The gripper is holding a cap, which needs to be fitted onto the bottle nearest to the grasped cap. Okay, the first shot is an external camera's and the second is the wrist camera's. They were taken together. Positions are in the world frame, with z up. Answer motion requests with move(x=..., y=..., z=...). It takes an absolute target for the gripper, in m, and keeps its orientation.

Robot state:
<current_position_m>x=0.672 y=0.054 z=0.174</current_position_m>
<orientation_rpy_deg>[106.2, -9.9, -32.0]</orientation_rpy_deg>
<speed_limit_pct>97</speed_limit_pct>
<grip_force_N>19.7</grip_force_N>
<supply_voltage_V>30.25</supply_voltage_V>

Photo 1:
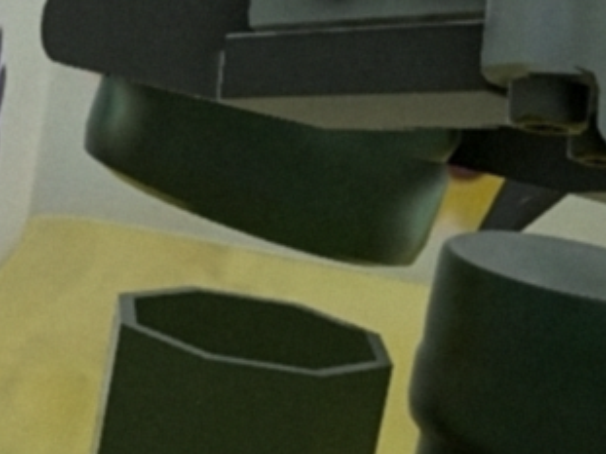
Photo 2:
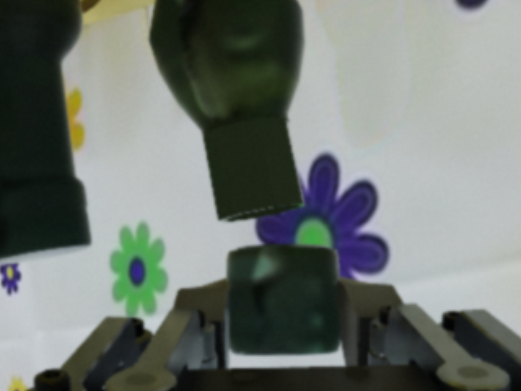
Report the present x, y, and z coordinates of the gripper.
x=0.672 y=0.054 z=0.174
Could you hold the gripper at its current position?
move(x=0.672, y=0.054, z=0.174)
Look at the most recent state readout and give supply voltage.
30.25 V
